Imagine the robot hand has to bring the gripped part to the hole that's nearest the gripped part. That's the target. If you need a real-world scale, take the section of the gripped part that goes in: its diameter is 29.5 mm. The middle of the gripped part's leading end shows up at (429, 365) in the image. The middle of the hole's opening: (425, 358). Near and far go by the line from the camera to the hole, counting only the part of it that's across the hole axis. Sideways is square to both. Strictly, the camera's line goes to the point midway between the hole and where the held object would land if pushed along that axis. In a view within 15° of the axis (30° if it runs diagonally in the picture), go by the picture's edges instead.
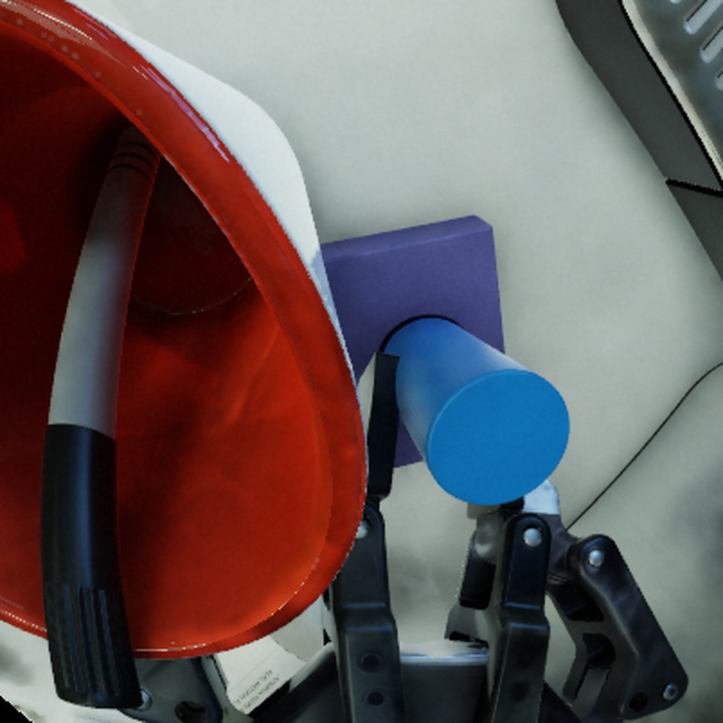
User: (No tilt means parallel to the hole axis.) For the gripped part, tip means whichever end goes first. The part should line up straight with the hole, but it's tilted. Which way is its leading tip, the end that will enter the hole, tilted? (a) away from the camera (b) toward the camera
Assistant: a

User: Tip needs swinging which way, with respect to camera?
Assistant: Toward the camera.
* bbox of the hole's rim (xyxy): [377, 314, 472, 398]
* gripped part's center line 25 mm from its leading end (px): (452, 390)
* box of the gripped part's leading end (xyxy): [380, 317, 476, 410]
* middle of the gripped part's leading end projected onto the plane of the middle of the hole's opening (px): (425, 357)
